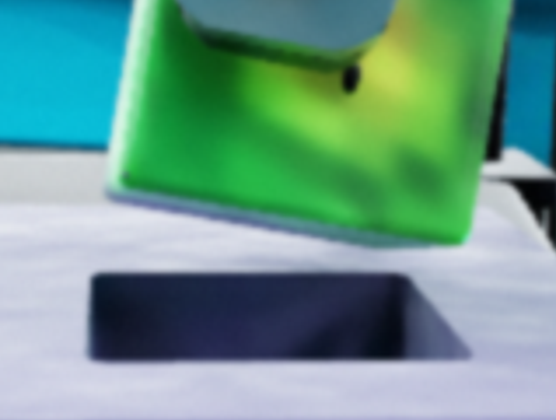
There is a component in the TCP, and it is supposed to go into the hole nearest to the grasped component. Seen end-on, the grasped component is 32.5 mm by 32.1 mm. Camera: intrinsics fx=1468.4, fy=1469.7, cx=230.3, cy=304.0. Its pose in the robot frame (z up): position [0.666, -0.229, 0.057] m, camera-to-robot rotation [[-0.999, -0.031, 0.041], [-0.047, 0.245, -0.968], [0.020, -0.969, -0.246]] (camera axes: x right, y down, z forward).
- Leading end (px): (268, 223)
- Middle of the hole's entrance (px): (264, 312)
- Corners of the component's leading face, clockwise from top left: (96, 201), (116, 185), (476, 250), (387, 253)
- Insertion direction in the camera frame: [-0.02, 0.97, 0.25]
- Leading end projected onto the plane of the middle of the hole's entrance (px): (266, 295)
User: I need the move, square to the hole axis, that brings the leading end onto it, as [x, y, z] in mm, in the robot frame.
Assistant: [0.0, 6.7, 0.0]
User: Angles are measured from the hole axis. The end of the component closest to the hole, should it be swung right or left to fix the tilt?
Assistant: It should be swung right.
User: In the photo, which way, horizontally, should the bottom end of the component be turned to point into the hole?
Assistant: Right
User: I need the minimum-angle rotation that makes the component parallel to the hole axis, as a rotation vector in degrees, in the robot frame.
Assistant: [-14, 8, 0]
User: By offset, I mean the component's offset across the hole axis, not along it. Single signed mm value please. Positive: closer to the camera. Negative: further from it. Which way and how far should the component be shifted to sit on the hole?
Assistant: 7
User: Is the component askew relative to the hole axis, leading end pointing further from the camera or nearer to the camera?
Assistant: Nearer
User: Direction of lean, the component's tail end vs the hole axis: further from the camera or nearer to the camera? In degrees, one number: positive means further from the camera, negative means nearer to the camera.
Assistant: 14
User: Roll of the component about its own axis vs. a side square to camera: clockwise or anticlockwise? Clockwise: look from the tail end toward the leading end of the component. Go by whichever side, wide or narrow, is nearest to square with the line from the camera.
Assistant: Anticlockwise
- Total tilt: 16 degrees
